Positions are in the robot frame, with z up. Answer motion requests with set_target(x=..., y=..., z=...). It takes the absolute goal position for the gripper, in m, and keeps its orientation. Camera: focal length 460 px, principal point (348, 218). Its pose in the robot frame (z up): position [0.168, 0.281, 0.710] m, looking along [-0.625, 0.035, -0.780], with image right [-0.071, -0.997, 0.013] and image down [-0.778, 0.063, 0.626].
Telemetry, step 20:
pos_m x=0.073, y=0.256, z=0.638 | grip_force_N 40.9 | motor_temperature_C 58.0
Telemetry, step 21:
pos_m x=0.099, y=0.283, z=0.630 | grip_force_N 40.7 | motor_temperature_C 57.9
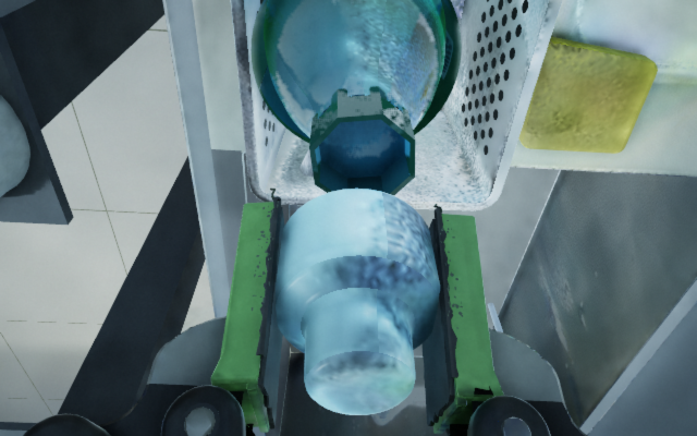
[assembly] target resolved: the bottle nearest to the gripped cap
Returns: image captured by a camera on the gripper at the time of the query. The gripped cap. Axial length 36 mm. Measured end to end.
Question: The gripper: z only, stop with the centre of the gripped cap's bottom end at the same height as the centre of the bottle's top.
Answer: set_target(x=0.099, y=0.283, z=0.605)
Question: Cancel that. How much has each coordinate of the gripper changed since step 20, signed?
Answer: x=0.026, y=0.027, z=-0.008
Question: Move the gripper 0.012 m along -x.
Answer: set_target(x=0.087, y=0.283, z=0.630)
